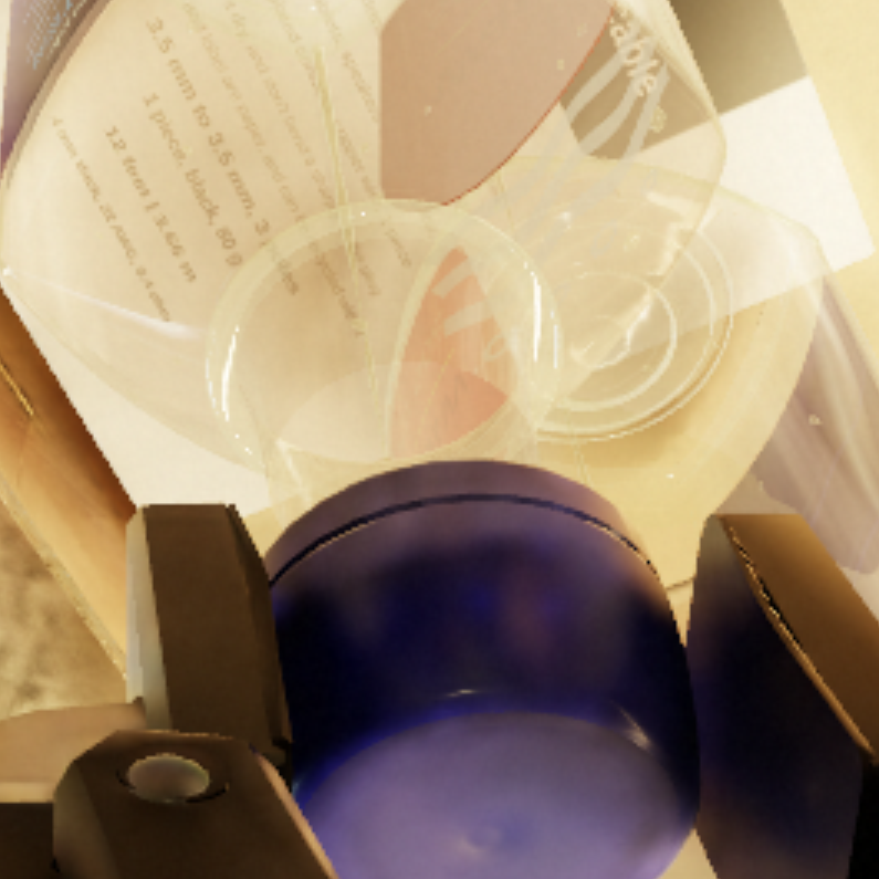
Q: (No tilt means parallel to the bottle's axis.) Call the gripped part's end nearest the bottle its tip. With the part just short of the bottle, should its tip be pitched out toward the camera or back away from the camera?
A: Back away from the camera
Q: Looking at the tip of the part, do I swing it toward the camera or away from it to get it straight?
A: Away
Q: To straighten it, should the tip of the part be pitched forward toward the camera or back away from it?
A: The tip should be pitched back away from the camera.
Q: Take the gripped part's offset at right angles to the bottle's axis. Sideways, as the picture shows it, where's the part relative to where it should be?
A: Too far right
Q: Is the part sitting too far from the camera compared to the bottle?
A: No
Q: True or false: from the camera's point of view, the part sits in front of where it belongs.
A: True
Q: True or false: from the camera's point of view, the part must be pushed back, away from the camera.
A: True
